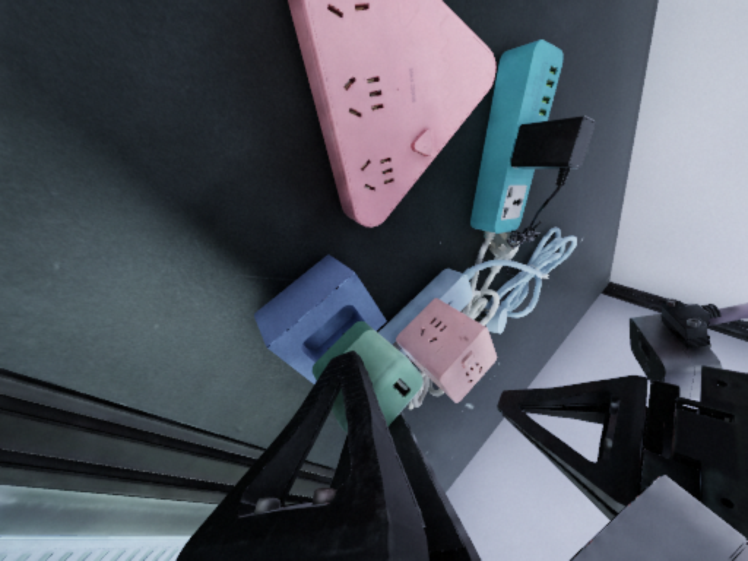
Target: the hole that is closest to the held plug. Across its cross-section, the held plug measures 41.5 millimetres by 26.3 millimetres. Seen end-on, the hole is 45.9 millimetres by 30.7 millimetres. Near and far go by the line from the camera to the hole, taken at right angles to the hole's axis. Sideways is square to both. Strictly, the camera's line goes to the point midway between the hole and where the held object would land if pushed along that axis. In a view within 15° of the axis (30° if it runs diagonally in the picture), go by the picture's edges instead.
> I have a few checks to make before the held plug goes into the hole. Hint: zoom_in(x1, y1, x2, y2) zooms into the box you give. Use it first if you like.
zoom_in(200, 250, 420, 470)
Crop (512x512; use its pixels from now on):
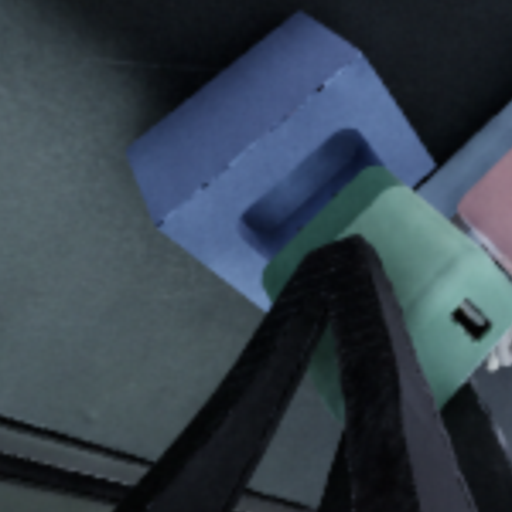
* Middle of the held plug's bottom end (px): (320, 214)
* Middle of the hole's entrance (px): (317, 200)
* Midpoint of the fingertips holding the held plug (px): (378, 288)
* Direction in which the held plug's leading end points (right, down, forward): [-0.50, -0.26, 0.83]
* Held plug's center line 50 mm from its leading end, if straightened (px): (421, 339)
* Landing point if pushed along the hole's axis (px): (299, 188)
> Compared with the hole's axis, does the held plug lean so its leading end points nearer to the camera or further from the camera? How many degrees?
Further, 7 degrees
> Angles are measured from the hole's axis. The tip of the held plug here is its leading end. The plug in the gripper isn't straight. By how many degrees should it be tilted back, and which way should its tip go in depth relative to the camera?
7°, tip toward the camera
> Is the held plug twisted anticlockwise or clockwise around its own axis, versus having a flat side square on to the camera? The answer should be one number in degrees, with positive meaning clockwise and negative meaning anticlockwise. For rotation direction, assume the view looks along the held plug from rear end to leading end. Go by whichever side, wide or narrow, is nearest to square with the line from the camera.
-5
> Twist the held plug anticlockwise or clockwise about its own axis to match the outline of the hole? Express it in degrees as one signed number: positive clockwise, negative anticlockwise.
3
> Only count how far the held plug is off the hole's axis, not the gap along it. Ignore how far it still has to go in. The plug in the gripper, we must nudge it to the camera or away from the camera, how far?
Away from the camera, 8.1 mm.
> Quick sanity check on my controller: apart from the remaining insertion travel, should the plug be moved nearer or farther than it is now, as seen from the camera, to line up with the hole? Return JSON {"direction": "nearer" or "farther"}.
{"direction": "farther"}
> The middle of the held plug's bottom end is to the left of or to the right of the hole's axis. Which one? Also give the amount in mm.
Left, 1.9 mm
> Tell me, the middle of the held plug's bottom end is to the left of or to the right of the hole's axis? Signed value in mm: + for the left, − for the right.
1.9
